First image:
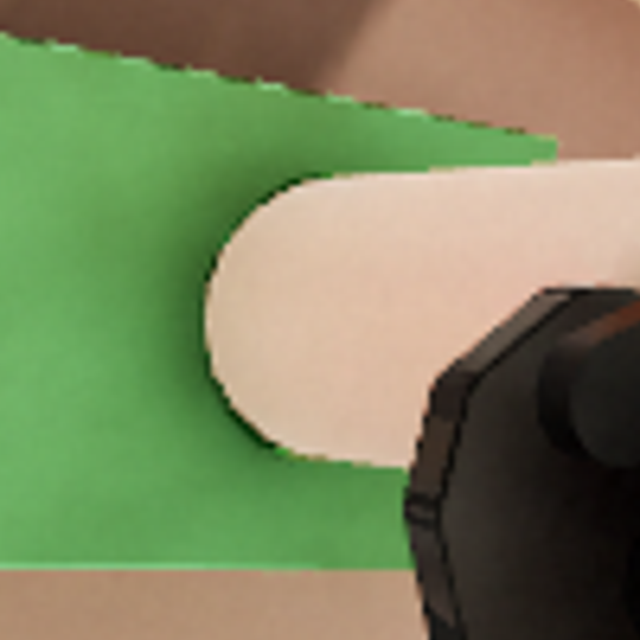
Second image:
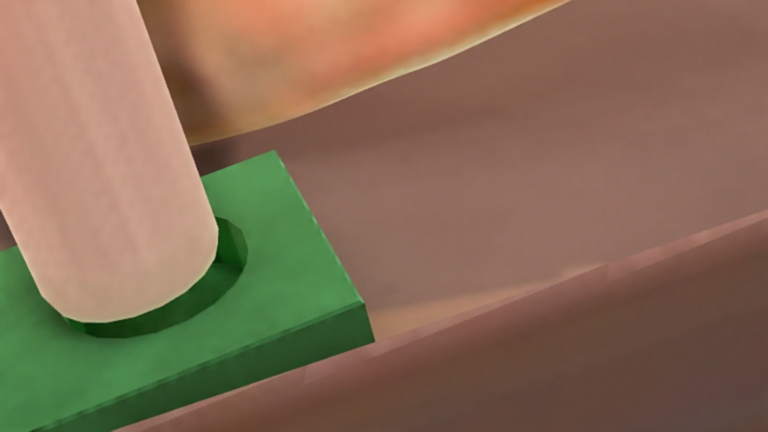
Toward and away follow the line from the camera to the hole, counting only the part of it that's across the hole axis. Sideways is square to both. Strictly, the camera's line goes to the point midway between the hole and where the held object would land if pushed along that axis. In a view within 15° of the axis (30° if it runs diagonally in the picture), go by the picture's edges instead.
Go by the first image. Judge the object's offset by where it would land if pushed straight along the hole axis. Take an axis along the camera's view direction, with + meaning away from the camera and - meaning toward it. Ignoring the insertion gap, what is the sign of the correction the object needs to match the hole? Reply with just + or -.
+
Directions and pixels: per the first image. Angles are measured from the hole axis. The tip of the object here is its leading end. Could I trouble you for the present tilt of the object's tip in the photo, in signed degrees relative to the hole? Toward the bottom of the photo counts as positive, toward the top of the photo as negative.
+3°
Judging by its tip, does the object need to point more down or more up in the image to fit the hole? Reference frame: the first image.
up
